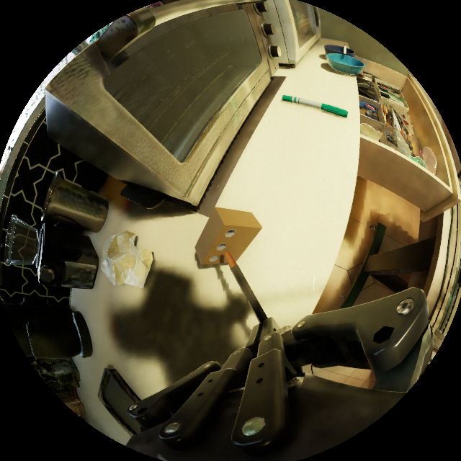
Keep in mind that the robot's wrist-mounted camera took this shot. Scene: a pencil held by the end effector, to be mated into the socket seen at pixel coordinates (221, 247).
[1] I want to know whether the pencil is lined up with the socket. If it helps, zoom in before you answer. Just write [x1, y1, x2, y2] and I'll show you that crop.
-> [180, 200, 280, 300]
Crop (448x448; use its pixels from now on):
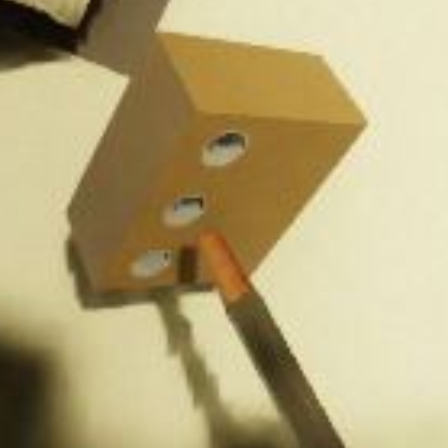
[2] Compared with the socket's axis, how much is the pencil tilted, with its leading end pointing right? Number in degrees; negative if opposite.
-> -1.8
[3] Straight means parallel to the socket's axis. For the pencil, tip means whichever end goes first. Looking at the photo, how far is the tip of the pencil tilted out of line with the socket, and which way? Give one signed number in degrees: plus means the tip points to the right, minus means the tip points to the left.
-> -1.8°
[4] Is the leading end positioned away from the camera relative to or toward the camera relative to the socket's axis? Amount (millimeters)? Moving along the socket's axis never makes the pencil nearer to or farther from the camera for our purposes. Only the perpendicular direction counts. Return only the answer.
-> Toward, 7 mm
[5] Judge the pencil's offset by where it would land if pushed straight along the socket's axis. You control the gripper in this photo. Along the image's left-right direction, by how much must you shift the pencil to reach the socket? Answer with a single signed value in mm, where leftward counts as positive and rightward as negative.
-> +2 mm
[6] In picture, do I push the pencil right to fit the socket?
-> No
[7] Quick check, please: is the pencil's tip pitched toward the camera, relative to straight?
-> Yes
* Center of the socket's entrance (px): (185,211)
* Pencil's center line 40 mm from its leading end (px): (295,400)
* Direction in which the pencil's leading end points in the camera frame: [-0.44, -0.74, 0.52]
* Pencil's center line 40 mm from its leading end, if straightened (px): (287,400)
